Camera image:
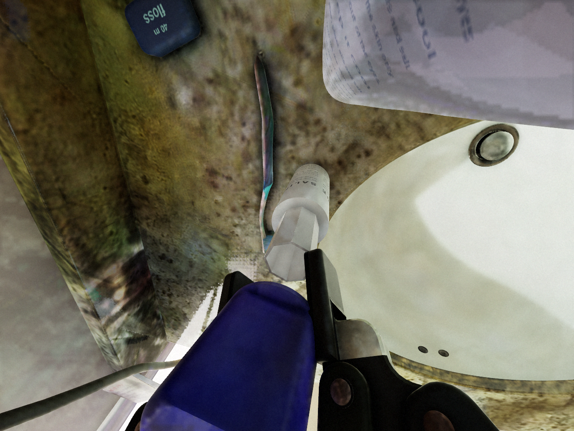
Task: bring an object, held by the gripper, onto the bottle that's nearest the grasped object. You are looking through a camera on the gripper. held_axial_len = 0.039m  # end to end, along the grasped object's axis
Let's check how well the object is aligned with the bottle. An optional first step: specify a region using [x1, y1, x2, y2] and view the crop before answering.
[130, 121, 440, 431]
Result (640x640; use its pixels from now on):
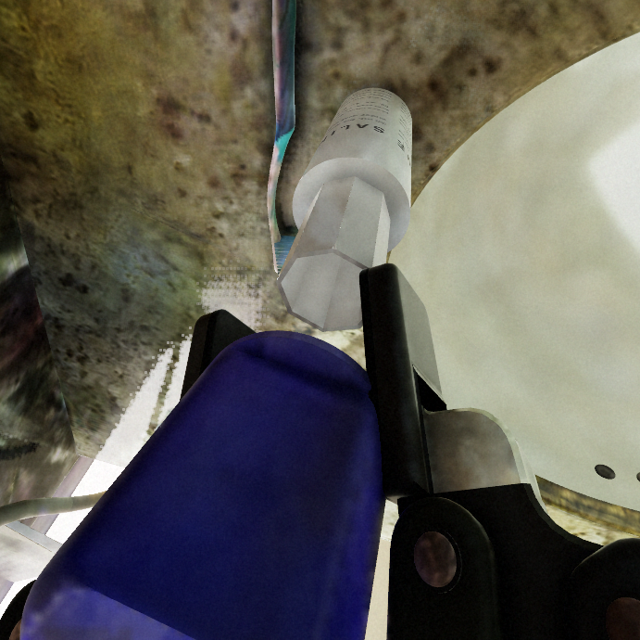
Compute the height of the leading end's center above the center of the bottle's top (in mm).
27 mm
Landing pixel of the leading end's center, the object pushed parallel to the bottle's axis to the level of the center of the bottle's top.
(321,314)
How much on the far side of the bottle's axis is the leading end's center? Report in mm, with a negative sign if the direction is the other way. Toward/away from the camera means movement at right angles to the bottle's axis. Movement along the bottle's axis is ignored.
7
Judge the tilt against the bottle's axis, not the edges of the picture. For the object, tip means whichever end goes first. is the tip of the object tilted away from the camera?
yes
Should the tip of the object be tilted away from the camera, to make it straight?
No
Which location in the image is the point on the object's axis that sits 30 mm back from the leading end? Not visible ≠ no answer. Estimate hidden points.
(206,614)
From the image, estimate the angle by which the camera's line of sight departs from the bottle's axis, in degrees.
41°
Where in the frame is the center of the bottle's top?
(327,292)
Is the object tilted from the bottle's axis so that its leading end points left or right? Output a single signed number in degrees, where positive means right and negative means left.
7
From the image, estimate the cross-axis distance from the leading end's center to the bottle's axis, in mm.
7 mm
